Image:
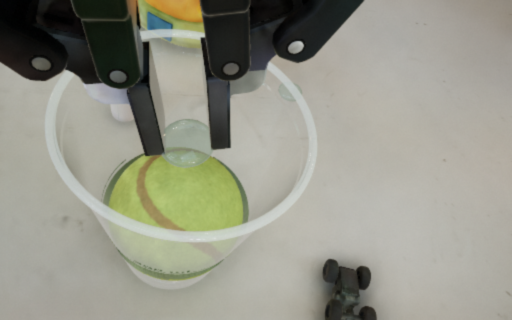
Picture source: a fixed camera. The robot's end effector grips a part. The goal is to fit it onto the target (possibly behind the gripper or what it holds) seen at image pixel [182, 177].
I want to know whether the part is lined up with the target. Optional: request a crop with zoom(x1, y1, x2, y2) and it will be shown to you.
zoom(120, 70, 260, 210)
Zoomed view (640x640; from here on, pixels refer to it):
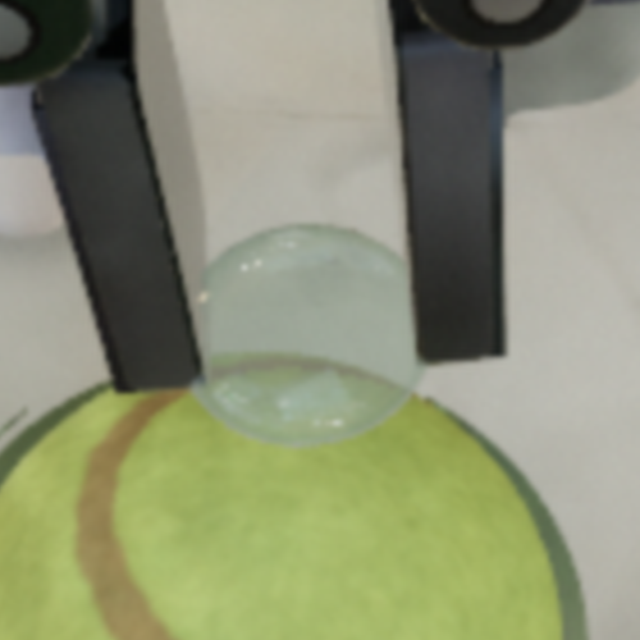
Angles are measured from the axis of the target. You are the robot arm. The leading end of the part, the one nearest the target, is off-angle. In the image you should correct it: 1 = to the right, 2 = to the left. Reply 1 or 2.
2
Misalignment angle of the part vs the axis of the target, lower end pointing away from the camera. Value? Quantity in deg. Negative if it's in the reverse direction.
3.4
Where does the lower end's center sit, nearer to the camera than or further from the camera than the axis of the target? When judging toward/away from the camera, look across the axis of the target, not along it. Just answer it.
nearer
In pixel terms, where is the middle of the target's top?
(285, 490)
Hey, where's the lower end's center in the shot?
(309, 353)
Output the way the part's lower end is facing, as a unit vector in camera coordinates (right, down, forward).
[-0.05, 0.54, 0.84]
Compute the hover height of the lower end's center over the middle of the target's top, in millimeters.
26 mm
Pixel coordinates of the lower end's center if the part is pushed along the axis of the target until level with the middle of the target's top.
(284, 521)
